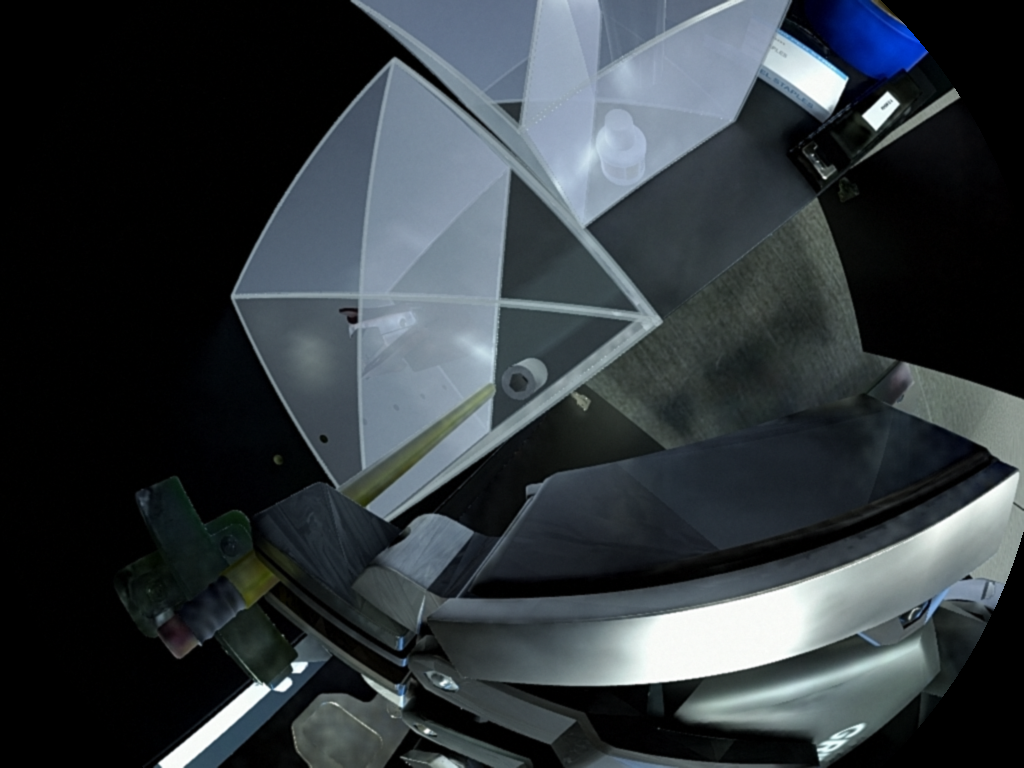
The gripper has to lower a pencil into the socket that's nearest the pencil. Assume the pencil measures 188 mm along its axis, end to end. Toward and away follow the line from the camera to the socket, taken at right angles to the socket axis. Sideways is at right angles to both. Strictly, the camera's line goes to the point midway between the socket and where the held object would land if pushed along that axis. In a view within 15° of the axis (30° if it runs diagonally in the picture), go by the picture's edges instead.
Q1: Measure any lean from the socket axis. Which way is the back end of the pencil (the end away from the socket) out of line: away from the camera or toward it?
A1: Toward it

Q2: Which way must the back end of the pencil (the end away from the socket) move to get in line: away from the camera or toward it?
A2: Away from the camera

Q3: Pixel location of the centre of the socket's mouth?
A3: (518, 382)

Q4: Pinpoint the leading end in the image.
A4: (495, 384)

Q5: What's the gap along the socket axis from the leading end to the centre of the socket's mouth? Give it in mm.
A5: 33.0 mm

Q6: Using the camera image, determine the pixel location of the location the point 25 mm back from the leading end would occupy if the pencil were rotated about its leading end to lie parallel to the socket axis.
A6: (477, 394)

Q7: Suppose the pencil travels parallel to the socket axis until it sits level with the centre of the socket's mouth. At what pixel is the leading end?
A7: (513, 374)
